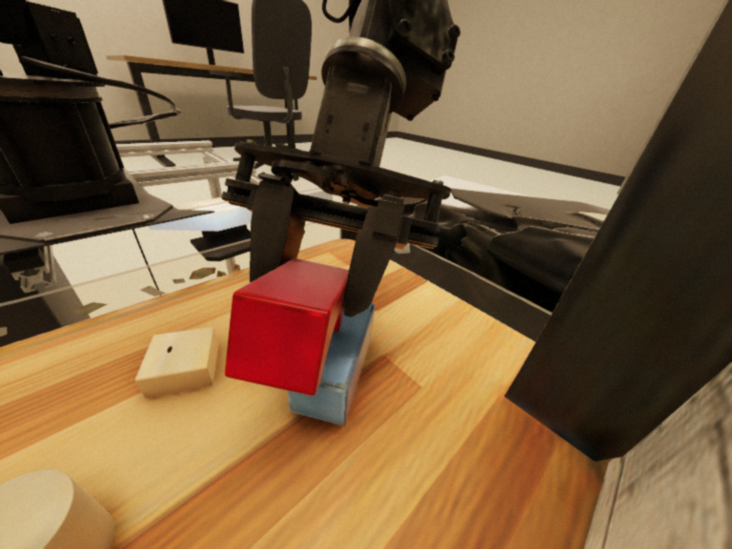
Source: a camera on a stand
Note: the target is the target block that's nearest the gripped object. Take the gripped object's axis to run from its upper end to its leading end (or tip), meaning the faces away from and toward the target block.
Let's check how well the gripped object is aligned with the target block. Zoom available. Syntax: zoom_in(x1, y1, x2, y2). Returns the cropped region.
zoom_in(30, 109, 470, 549)
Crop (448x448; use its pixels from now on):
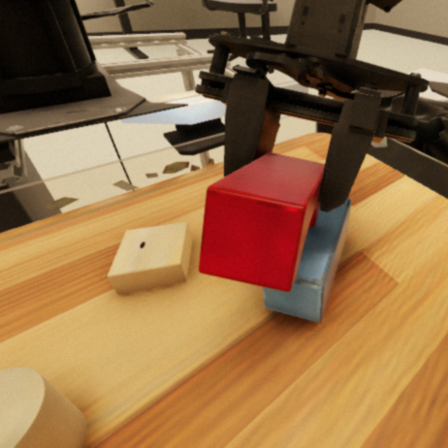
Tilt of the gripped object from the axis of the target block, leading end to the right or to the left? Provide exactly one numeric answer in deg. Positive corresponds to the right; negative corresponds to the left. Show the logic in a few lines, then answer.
Leading end at x=271, y=241
20 mm back along its center line: x=279, y=195
If it were straight, that would be at x=268, y=203
The difference has a component of 9.4 px to the right
At about 2.7 px/mm, that's 9.4 / 2.7 = 3.5 mm
Its upper end leans asin(3.5 / 20) = 10° that way, so its leading end points to the left
So: -10
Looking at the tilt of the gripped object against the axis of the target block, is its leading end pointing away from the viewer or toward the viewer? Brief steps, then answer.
If it were straight, the gripped object would be seen about 43° from end-on
It's seen about 61° from end-on
Its upper end leans 61 - 43 = 18° away from the viewer, so its leading end points toward the viewer
So: toward
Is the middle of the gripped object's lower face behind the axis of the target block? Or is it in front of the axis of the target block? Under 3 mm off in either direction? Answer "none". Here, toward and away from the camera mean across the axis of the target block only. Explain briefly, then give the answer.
Leading end at x=271, y=241, target block at x=313, y=227
Gap along the axis ≈ 12.5 mm
Pushed straight on, it lands at x=273, y=261
Its miss has a component of 31.6 px toward the viewer
Scale that way ≈ 1.65 px/mm
Offset = 31.6 / 1.65 = 19.2 mm
So: in front
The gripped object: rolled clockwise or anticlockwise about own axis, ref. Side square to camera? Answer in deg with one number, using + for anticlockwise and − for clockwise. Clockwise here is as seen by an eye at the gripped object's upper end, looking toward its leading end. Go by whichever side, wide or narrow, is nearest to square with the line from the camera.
-12
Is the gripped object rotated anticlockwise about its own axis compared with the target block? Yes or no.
yes
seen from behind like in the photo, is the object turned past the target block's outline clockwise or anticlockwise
anticlockwise
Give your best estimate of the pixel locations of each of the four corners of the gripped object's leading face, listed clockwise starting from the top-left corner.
x=261, y=208, x=317, y=220, x=289, y=296, x=196, y=276
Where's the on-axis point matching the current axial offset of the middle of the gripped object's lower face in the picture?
x=313, y=208
